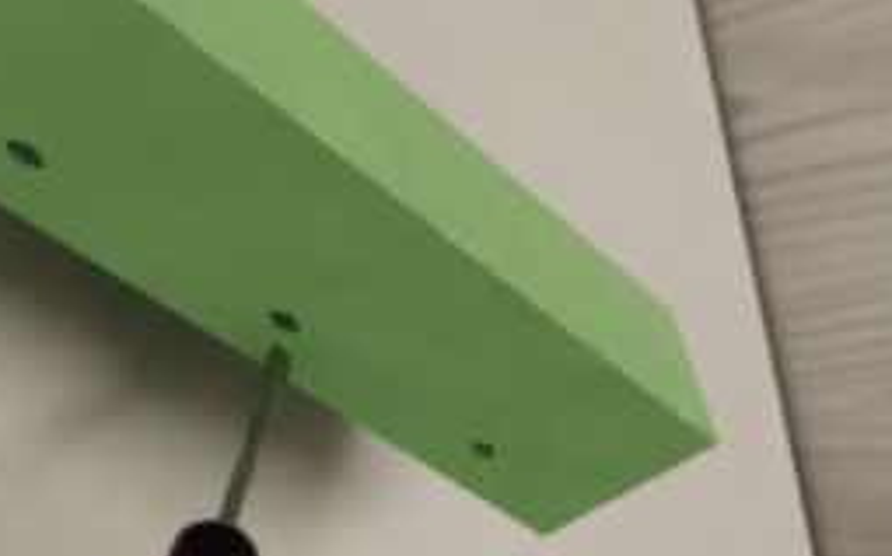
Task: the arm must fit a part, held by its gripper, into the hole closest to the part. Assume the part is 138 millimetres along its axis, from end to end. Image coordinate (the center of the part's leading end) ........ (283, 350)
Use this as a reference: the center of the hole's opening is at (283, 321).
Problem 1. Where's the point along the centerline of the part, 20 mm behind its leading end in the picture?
(259, 423)
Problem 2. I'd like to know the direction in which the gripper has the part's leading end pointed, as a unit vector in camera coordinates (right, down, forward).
[0.23, -0.61, 0.76]
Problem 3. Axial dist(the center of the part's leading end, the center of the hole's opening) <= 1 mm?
no
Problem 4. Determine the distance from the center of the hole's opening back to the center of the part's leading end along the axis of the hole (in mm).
6.6
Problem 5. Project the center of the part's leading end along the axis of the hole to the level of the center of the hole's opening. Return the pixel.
(281, 322)
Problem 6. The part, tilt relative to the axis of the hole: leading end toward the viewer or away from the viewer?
away
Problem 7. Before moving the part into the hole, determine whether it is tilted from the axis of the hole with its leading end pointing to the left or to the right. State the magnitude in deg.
12.1° right
